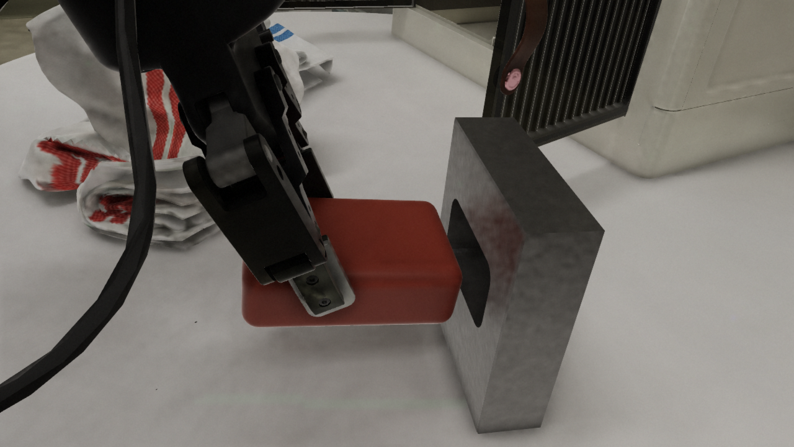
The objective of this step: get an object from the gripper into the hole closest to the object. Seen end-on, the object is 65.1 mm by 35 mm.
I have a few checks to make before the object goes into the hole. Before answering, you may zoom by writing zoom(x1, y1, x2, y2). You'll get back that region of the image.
zoom(310, 70, 570, 330)
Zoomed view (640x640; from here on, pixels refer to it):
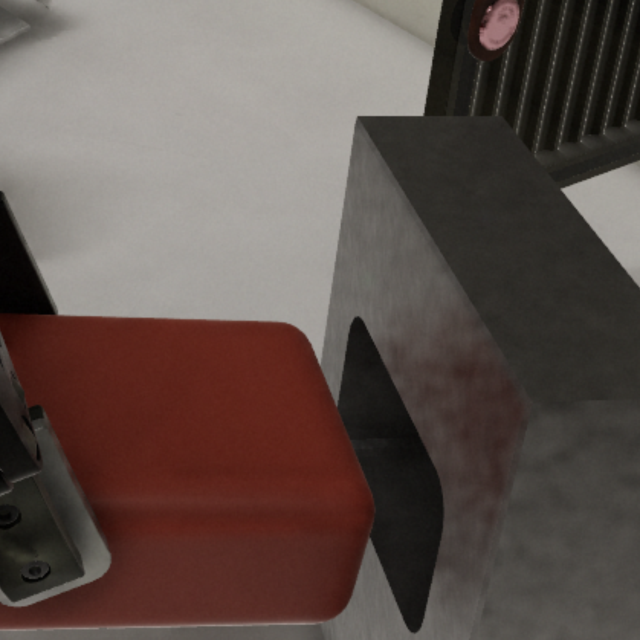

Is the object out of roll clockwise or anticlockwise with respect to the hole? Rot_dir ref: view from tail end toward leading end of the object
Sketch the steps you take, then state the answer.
Across its leading end, its midline runs from (317, 516) to (345, 412)
Matched to the hole, that would run from (318, 518) to (344, 410)
So it's rolled about 3° clockwise
Final answer: Clockwise

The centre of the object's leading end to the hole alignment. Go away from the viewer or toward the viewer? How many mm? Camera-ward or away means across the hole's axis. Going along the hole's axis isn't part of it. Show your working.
Leading end at (331, 465), hole at (383, 466)
Gap along the axis ≈ 10.1 mm
Pushed straight in, it lands at (378, 463)
Its miss has a component of 5.1 px away from the viewer
Scale that way ≈ 1.44 px/mm
Offset = 5.1 / 1.44 = 3.5 mm
Final answer: 3.5 mm toward

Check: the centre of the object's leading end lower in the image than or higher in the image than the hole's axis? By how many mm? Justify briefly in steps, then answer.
Leading end at (331, 465), hole at (383, 466)
Gap along the axis ≈ 10.1 mm
Pushed straight in, it lands at (378, 463)
Its miss has a component of 3.5 px toward the top of the picture
Scale that way ≈ 4.84 px/mm
Offset = 3.5 / 4.84 = 0.7 mm
Final answer: 0.7 mm higher

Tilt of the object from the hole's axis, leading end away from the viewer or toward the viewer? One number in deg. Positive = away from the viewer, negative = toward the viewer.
+3

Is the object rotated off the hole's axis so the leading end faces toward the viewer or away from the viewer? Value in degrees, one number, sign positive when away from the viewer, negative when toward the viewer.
+3

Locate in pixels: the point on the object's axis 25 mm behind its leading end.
(214, 465)

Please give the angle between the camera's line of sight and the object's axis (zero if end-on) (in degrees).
72

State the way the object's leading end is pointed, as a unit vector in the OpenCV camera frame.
[0.97, 0.02, 0.24]

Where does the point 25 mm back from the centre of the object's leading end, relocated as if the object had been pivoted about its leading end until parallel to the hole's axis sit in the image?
(212, 471)
